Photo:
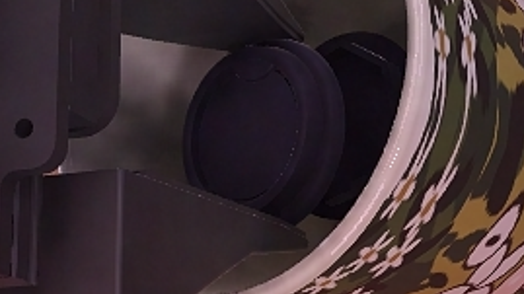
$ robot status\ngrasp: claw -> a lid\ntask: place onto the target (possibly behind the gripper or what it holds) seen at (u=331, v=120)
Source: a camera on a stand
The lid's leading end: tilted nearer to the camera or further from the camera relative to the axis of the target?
nearer

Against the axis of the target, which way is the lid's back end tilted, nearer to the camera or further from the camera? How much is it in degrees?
further, 3 deg

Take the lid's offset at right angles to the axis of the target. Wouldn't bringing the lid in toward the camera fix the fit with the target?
Yes

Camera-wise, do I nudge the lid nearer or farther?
nearer

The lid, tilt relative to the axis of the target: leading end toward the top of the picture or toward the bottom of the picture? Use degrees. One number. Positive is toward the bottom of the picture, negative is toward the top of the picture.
-2

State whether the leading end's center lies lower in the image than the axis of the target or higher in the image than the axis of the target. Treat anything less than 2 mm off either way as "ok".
lower

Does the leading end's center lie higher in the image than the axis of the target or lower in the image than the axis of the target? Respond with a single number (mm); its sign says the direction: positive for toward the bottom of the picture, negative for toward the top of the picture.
+6
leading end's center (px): (269, 137)
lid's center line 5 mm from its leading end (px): (250, 132)
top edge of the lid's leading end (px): (298, 41)
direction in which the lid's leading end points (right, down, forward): [0.67, 0.21, 0.72]
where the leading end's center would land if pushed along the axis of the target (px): (303, 148)
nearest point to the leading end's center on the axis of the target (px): (297, 109)
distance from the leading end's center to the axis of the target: 8 mm
